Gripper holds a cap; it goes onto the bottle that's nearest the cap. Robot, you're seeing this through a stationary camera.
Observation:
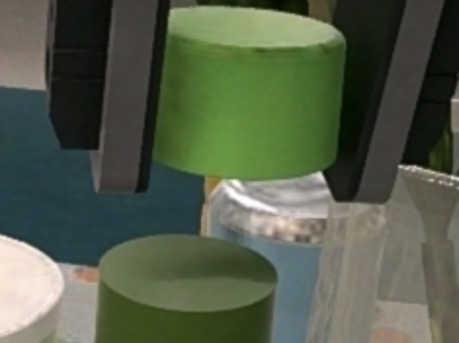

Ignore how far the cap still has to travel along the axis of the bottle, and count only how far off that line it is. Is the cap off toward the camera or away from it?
away
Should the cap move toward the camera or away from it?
toward
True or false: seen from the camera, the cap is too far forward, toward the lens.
False
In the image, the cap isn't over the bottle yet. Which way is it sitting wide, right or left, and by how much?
Right, 5.4 mm
